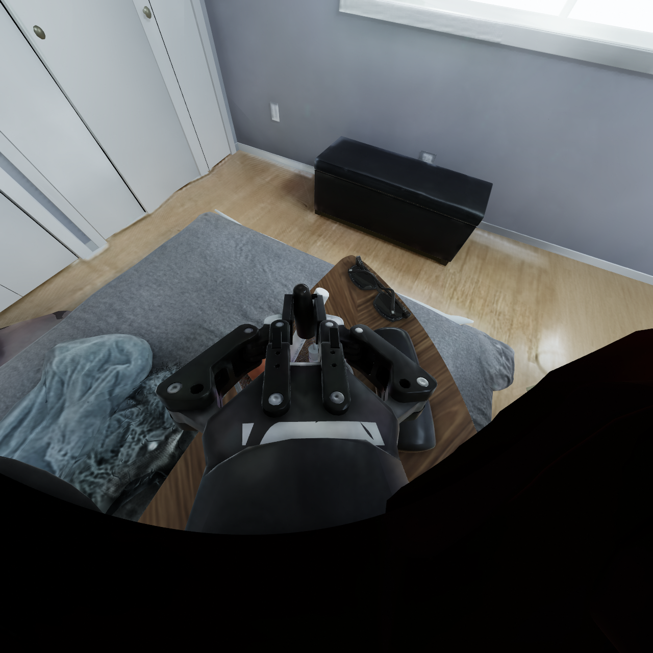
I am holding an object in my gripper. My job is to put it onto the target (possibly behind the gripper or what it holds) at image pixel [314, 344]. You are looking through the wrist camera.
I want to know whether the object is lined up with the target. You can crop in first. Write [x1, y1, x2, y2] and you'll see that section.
[260, 280, 360, 380]
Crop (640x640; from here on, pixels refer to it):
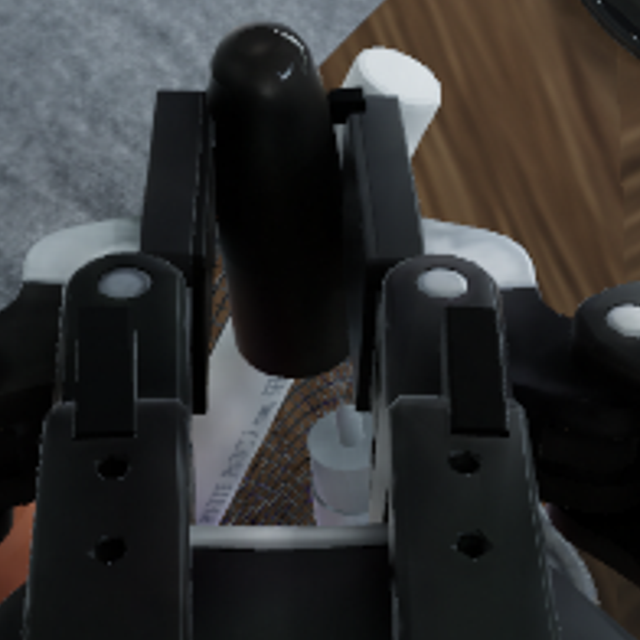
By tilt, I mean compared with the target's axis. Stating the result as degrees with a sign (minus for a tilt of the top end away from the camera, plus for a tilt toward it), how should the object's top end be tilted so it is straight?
+11.2°
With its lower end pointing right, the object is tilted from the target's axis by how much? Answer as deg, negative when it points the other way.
+0.6
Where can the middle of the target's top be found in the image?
(347, 411)
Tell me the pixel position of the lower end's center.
(298, 329)
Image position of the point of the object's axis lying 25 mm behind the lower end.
(281, 207)
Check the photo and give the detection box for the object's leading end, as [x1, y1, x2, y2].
[234, 281, 362, 379]
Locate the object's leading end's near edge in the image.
(302, 379)
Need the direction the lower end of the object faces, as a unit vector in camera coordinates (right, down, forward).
[0.02, 0.66, 0.75]
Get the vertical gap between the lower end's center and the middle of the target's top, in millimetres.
26.3
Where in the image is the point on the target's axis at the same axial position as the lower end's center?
(341, 332)
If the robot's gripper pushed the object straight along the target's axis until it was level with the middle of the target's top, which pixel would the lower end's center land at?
(308, 408)
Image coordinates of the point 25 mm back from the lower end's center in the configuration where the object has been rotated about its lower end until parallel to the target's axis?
(286, 236)
